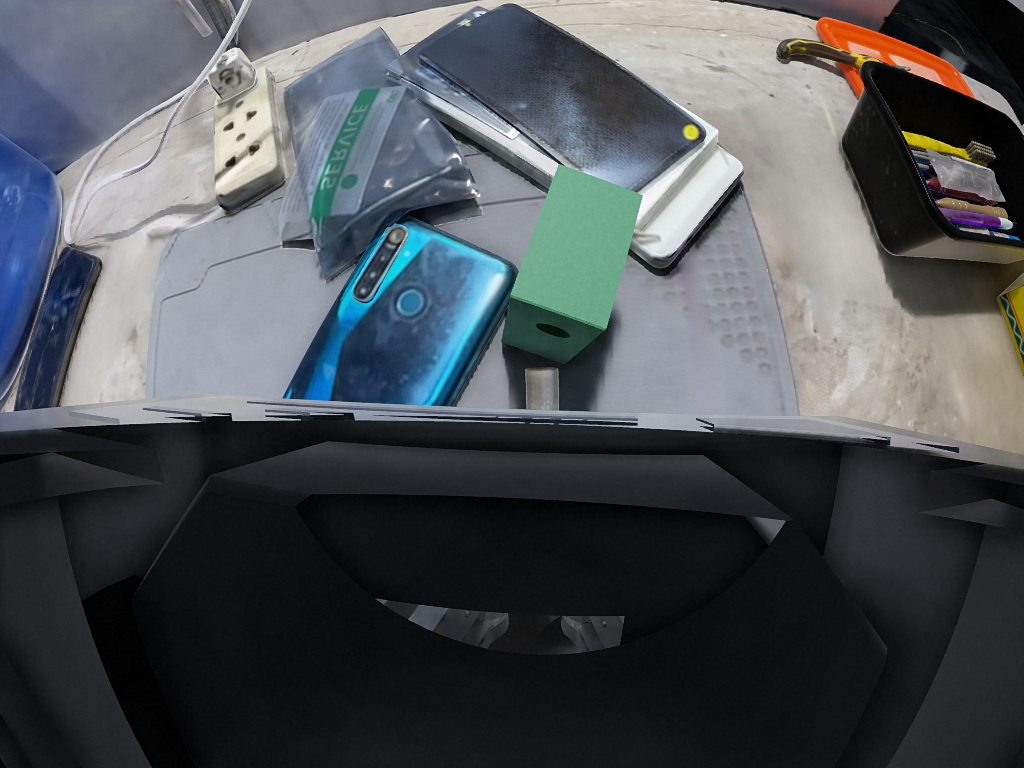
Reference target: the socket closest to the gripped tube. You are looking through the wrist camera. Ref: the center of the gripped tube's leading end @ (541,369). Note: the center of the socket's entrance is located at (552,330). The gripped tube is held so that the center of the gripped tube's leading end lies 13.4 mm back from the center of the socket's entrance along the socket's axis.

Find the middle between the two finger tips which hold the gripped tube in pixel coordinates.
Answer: (543,430)
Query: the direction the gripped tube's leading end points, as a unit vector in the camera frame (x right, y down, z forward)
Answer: [-0.02, -1.00, 0.08]
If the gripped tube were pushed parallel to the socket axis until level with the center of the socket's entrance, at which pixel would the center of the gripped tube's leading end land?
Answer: (554,331)
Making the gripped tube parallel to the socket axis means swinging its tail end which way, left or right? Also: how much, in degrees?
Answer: 20° left
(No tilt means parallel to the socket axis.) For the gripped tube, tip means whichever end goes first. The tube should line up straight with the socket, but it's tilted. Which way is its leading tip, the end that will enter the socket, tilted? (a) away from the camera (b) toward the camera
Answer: b
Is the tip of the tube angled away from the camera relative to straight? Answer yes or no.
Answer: no
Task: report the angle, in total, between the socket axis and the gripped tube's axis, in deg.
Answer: 20
